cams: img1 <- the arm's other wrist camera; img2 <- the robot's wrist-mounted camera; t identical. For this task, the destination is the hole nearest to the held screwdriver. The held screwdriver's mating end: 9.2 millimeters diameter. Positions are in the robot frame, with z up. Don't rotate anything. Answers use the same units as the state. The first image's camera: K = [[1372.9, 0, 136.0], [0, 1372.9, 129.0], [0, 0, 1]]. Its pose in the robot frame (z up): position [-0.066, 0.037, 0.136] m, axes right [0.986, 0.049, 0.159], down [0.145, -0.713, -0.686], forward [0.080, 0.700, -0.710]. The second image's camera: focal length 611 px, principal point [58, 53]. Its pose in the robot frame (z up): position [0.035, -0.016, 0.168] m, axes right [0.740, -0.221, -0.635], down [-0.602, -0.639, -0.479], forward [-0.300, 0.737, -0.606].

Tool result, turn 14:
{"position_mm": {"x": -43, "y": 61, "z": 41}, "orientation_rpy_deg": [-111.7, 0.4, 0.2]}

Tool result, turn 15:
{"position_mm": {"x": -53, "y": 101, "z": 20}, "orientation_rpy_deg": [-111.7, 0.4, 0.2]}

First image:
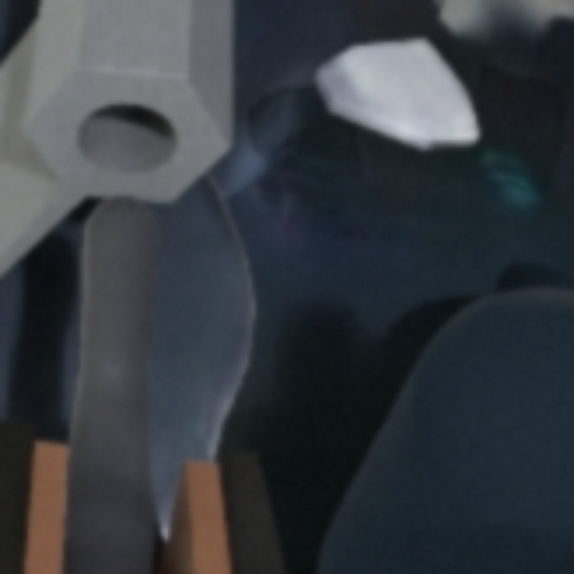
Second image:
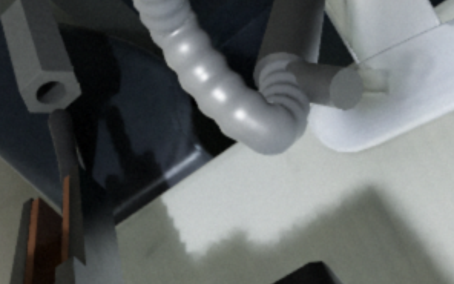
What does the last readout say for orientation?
[-111.7, 0.4, 0.2]
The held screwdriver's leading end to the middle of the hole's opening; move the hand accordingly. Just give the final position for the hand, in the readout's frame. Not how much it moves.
{"x": -53, "y": 113, "z": 20}
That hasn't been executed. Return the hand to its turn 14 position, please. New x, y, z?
{"x": -43, "y": 61, "z": 41}
